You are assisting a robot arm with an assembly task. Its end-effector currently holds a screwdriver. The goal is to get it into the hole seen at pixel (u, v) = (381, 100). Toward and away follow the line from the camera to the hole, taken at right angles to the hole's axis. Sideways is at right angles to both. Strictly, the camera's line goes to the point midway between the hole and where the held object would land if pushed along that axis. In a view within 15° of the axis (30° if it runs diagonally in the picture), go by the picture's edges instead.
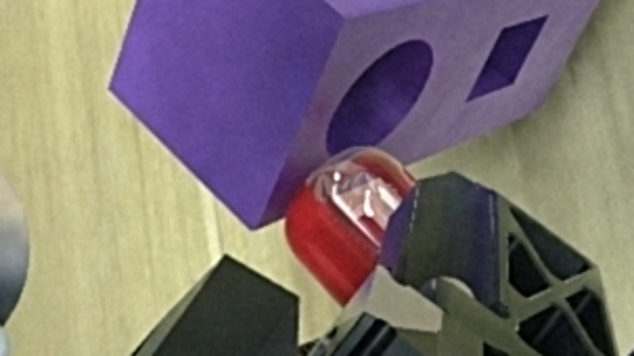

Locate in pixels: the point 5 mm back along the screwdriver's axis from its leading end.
(343, 205)
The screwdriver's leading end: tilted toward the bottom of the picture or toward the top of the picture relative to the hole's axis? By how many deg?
up, 3.0 degrees
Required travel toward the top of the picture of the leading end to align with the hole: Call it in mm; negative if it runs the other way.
16
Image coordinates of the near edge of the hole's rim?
(358, 76)
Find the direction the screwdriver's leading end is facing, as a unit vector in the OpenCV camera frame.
[-0.68, -0.60, 0.43]
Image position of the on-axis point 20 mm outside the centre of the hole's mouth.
(470, 176)
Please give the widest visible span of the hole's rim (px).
150 px
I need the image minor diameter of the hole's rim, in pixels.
61 px
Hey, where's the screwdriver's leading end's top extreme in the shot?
(363, 143)
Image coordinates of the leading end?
(323, 184)
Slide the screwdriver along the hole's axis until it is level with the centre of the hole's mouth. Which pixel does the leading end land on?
(319, 180)
